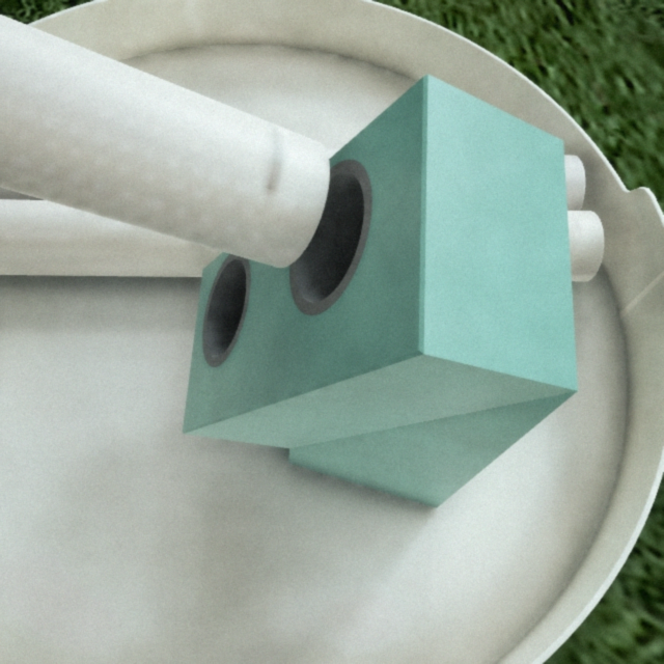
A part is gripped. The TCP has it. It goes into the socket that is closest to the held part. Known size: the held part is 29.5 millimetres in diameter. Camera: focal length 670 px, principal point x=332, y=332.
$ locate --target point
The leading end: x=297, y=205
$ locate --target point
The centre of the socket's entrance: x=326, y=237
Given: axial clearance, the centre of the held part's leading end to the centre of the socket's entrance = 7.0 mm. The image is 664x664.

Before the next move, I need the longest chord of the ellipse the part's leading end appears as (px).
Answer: 131
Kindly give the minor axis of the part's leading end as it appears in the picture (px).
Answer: 50
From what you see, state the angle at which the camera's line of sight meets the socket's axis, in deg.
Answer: 64
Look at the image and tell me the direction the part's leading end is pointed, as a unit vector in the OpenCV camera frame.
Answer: [0.86, 0.21, 0.47]
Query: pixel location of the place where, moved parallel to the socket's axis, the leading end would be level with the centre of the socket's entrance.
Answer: x=323, y=214
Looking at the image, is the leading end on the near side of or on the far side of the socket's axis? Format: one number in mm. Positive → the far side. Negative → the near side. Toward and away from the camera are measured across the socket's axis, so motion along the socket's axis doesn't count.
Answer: 5
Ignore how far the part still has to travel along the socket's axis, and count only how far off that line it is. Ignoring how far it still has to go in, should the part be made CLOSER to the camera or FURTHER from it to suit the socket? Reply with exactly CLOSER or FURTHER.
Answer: CLOSER
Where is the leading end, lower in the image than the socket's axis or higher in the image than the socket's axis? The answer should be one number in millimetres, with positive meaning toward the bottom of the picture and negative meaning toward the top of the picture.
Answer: -5
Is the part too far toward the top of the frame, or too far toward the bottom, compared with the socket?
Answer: Too far toward the top
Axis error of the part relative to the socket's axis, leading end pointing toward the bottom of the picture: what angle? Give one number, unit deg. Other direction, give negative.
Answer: 0
